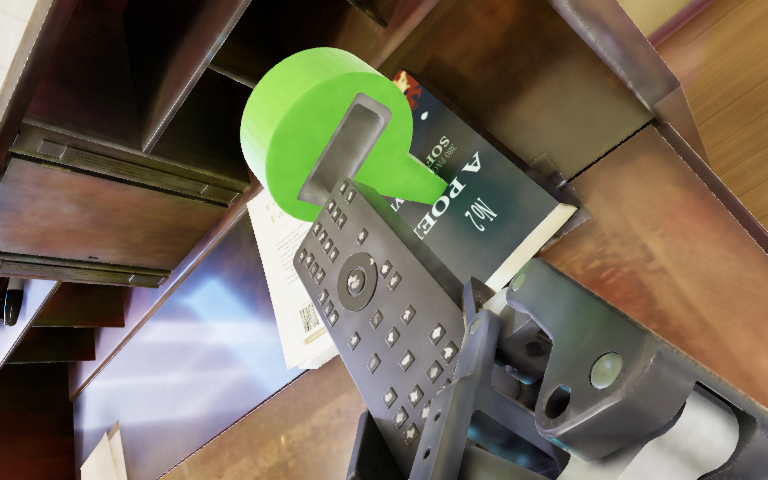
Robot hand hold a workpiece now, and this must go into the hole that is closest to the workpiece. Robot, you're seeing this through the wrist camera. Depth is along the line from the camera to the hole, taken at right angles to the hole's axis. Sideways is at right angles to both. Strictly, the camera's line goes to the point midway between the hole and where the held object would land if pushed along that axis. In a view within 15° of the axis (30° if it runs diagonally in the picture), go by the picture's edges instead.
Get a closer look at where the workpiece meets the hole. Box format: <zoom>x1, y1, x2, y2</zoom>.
<zoom>90, 0, 550, 460</zoom>
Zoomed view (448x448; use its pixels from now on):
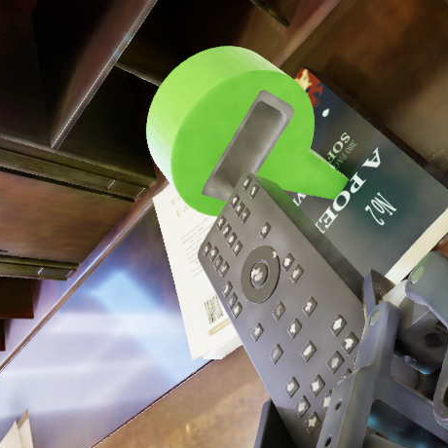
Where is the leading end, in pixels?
(235, 217)
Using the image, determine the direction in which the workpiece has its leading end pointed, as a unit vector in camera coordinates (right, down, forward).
[-0.45, -0.55, 0.70]
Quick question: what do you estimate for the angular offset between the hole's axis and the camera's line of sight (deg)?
43 degrees
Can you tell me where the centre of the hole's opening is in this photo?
(248, 151)
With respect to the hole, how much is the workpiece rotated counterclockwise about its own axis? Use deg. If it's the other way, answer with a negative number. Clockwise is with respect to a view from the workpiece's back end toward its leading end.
+1
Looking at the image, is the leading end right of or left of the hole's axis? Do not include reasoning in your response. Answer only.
Left
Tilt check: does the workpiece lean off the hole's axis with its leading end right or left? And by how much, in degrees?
Right, 2 degrees
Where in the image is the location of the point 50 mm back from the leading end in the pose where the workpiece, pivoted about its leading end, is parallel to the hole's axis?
(284, 276)
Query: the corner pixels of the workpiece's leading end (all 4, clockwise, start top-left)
(243, 170), (275, 183), (228, 259), (195, 251)
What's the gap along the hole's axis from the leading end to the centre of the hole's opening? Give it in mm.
34.5 mm
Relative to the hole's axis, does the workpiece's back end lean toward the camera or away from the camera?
Toward
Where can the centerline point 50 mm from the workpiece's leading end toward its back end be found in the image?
(274, 273)
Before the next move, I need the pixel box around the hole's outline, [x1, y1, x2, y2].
[207, 99, 289, 196]
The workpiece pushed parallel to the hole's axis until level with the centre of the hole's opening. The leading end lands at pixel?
(208, 184)
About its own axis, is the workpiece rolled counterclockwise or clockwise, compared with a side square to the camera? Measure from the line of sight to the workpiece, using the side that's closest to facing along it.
Counterclockwise
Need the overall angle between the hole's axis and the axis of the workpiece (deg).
9 degrees
